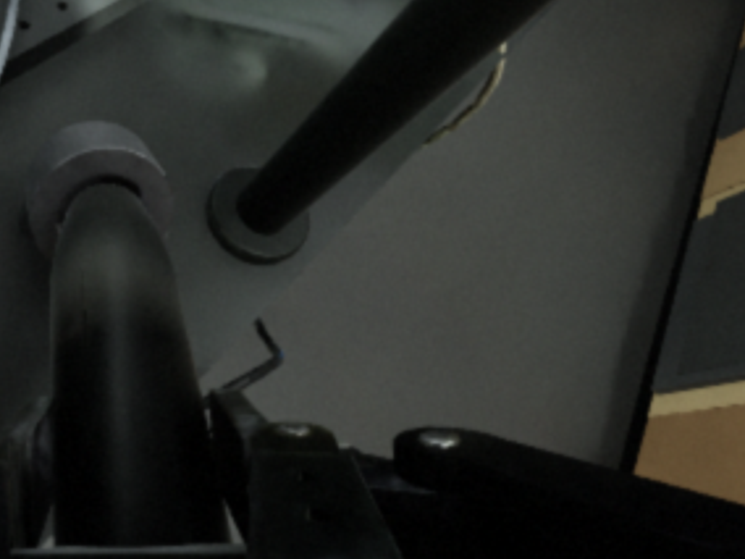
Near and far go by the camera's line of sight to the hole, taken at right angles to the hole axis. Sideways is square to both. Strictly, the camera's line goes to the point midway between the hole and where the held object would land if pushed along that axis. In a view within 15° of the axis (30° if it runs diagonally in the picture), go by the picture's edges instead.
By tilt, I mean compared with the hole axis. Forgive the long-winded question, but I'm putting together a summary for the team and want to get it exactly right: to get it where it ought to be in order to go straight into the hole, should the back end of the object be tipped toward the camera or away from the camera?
Toward

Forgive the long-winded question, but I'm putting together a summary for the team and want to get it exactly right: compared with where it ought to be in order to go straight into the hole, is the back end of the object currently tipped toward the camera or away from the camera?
Away

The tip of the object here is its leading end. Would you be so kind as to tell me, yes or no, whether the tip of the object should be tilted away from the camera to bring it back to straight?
Yes

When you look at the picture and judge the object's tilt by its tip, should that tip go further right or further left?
The tip should go further left.

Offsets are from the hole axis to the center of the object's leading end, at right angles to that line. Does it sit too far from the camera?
No.

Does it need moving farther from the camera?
Yes.
